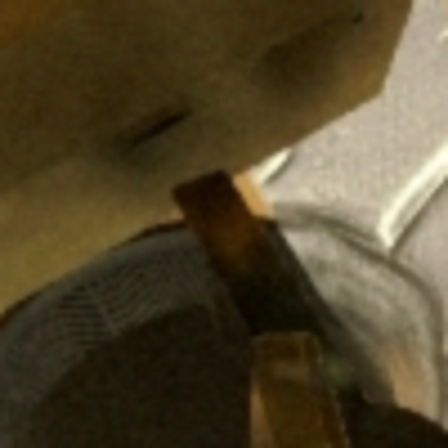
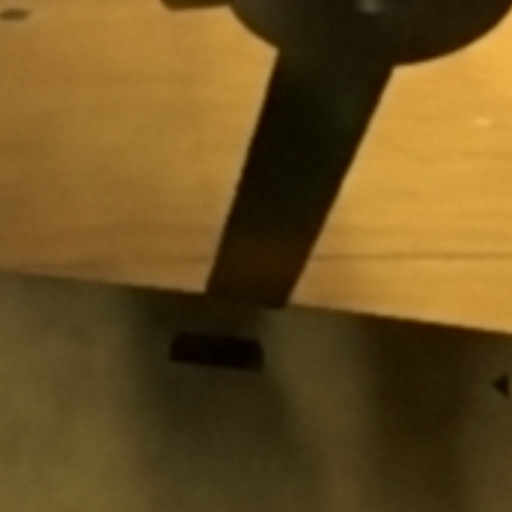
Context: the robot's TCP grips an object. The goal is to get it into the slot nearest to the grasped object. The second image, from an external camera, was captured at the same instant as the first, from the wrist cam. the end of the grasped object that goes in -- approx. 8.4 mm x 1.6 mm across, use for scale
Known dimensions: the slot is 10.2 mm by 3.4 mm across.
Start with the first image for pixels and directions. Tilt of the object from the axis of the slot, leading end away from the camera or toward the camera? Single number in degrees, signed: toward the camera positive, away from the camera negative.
-12
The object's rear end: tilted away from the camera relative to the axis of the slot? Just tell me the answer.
No
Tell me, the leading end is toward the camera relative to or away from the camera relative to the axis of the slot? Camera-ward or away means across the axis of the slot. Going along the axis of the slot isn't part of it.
Toward
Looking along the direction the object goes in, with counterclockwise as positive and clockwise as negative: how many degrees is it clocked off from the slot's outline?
-6°
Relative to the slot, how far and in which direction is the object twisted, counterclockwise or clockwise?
It's twisted 6° clockwise.
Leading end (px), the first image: [196, 178]
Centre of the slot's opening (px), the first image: [159, 128]
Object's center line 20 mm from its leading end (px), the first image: [270, 296]
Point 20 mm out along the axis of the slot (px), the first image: [240, 247]
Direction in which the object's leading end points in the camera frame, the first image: [-0.43, -0.72, 0.54]
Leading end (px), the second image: [243, 300]
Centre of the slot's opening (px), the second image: [217, 351]
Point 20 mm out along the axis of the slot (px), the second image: [281, 290]
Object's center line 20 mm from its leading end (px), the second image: [290, 183]
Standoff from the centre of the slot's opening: 9.6 mm
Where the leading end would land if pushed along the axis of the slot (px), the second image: [215, 328]
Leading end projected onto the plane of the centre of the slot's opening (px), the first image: [158, 121]
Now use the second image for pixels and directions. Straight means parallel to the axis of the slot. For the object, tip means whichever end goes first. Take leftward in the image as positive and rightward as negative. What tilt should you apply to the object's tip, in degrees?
4°
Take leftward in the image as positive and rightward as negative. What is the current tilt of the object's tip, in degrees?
-4°
